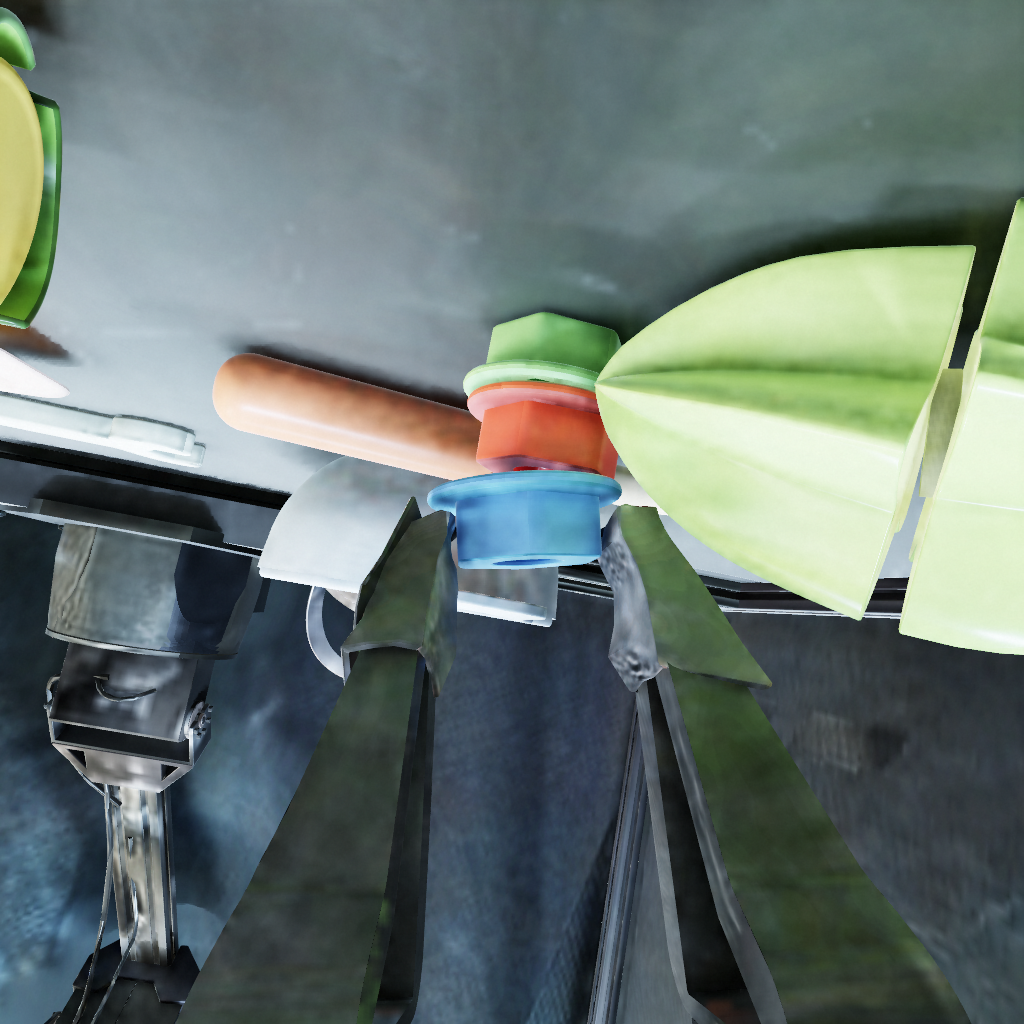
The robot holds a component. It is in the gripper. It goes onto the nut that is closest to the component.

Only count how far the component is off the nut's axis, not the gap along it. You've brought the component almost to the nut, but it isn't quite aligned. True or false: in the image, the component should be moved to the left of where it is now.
False
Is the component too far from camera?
No
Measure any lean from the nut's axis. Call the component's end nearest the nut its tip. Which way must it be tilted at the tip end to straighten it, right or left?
right
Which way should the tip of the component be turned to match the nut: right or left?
Right
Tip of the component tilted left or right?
Left
